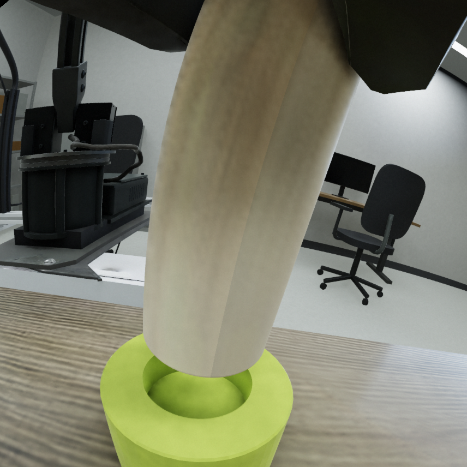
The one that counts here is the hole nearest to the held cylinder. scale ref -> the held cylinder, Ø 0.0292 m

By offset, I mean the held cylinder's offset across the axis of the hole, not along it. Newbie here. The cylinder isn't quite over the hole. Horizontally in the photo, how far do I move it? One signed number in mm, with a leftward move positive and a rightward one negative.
+0.9 mm
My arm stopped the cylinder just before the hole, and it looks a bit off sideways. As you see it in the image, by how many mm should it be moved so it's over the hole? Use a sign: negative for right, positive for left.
+0.9 mm
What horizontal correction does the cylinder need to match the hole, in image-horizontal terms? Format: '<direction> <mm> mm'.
left 0.9 mm
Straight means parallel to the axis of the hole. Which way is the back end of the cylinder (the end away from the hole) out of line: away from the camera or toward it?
Toward it
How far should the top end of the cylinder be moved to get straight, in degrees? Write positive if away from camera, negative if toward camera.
+6°
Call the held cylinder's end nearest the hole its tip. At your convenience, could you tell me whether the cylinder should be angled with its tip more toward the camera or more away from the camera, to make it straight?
Toward
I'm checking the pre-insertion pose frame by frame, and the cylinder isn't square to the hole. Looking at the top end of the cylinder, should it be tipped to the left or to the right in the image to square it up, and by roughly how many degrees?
To the left, about 3°
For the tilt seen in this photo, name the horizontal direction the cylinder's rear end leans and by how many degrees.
Right, 3°
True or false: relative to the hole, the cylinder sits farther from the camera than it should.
False
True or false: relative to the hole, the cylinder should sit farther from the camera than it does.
True
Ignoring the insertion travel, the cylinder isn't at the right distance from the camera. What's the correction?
Move it farther from the camera.
